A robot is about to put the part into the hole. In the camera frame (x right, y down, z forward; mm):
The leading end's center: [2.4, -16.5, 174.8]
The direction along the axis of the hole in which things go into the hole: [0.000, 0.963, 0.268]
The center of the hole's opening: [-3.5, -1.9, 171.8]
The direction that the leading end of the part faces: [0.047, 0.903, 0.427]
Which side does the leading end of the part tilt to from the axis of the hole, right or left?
right
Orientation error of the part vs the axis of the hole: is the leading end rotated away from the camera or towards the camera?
away
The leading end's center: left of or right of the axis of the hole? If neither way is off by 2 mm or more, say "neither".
right
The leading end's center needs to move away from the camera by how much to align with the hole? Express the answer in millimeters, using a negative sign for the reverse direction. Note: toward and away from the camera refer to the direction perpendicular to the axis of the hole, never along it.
-7
